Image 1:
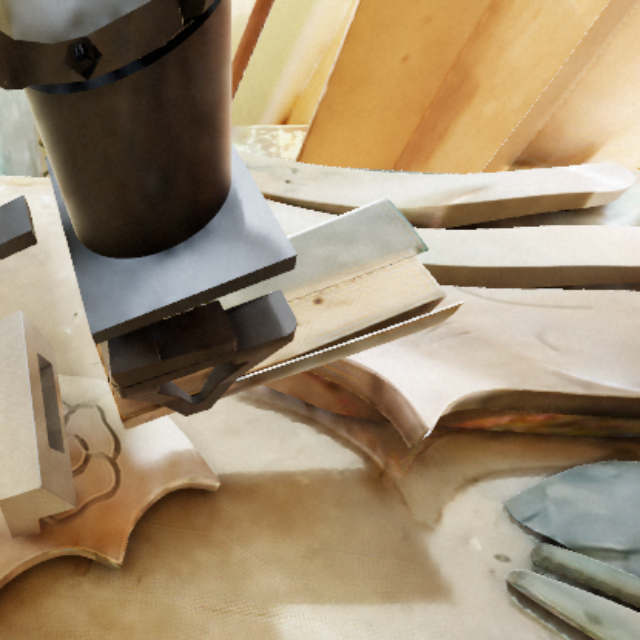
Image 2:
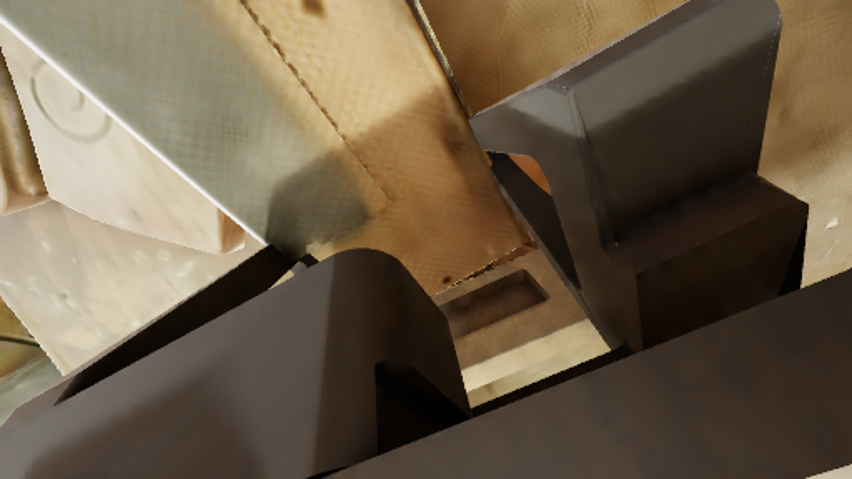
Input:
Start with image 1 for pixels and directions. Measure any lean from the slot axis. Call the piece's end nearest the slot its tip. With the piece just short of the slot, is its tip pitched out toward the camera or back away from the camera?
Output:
Out toward the camera

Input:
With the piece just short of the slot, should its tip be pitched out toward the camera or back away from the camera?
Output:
Back away from the camera

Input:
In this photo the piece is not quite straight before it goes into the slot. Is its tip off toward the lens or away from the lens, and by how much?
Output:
Toward the lens, 12°
